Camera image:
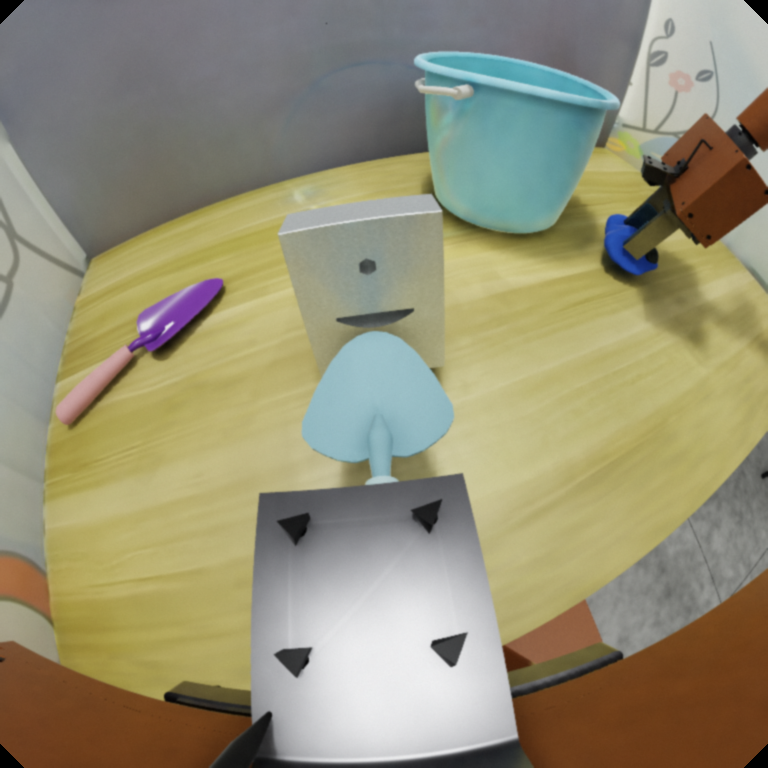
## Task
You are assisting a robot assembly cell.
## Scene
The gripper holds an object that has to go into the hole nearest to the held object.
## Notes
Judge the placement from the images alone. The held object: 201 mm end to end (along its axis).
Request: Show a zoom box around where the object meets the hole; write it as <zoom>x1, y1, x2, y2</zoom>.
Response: <zoom>220, 260, 490, 530</zoom>
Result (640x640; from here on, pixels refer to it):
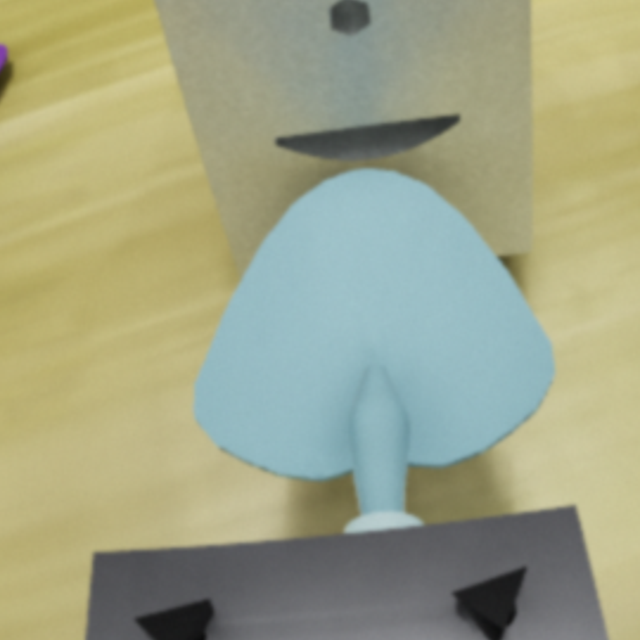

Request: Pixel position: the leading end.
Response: [359, 171]

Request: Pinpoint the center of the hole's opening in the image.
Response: [369, 142]

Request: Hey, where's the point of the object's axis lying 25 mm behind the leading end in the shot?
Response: [364, 237]

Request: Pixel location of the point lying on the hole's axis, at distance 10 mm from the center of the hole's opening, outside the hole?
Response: [371, 165]

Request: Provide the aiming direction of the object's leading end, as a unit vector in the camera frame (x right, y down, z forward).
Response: [-0.07, -0.73, 0.68]

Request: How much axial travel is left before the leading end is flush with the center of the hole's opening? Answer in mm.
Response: 4.3 mm

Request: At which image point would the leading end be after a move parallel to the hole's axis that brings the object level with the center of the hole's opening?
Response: [358, 161]

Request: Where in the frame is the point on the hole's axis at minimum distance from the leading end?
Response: [369, 152]

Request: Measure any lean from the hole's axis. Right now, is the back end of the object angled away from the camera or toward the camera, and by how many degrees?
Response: Away from the camera, 1.5 degrees

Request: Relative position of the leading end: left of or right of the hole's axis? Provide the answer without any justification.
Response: left

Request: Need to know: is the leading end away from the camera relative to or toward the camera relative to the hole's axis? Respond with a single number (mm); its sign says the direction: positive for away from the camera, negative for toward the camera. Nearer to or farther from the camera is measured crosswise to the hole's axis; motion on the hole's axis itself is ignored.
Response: 5.9

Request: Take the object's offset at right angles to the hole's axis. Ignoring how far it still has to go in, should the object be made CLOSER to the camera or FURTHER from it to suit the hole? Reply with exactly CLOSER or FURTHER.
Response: CLOSER
